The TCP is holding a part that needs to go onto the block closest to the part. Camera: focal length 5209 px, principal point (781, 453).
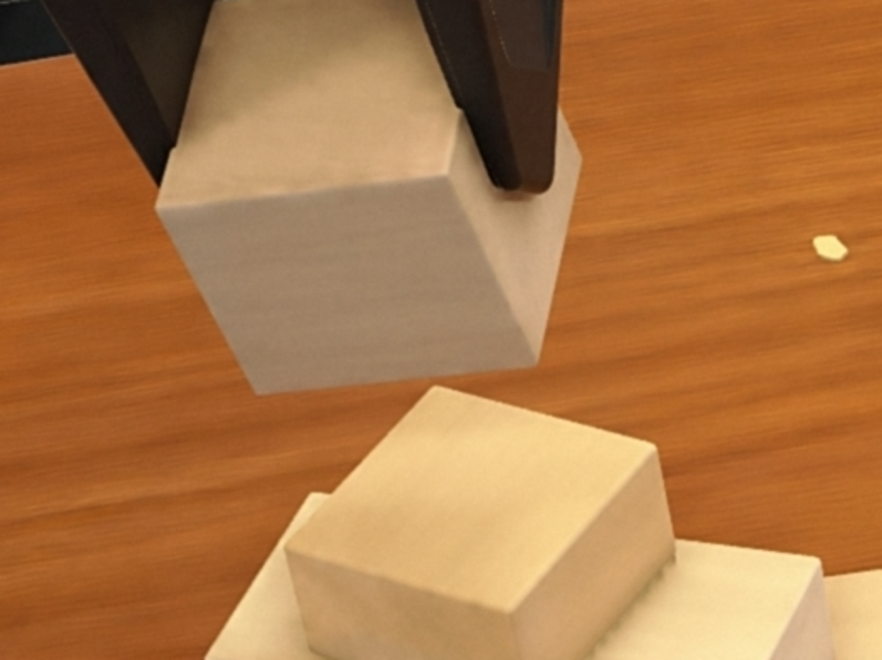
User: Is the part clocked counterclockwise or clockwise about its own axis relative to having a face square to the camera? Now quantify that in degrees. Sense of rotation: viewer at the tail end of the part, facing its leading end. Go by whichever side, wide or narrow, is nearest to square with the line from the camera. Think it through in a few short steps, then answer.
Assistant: Across its leading end, its midline runs from (282, 292) to (562, 262)
Square to the camera, that would run from (285, 343) to (556, 211)
So it's rolled about 29° clockwise
Final answer: Clockwise, 29 degrees
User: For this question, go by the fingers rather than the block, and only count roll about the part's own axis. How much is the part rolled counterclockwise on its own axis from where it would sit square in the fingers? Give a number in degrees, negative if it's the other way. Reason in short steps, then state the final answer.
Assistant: Across its leading end, its midline runs from (282, 292) to (562, 262)
Square in the fingers, that would run from (281, 296) to (563, 259)
So it's rolled about 2° clockwise
Final answer: -2
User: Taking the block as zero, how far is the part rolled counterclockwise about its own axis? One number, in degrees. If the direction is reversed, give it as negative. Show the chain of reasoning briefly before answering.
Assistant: Across its leading end, its midline runs from (282, 292) to (562, 262)
Matched to the block, that would run from (301, 252) to (544, 303)
So it's rolled about 21° counterclockwise
Final answer: 21
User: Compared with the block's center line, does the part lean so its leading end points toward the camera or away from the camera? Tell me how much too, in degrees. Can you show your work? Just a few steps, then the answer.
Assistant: If it were straight, the part would be seen about 55° from end-on
It's seen about 48° from end-on
Its tail end leans 55 - 48 = 7° toward the camera, so its leading end points away from the camera
Final answer: Away, 7 degrees
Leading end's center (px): (421, 277)
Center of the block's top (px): (469, 493)
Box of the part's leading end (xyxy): [255, 158, 584, 398]
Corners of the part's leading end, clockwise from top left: (308, 189), (584, 158), (540, 370), (255, 398)
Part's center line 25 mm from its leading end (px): (336, 104)
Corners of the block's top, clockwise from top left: (432, 380), (660, 441), (509, 612), (277, 545)
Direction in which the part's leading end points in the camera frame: [0.28, 0.64, 0.71]
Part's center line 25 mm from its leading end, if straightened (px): (376, 73)
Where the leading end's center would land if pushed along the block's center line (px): (470, 496)
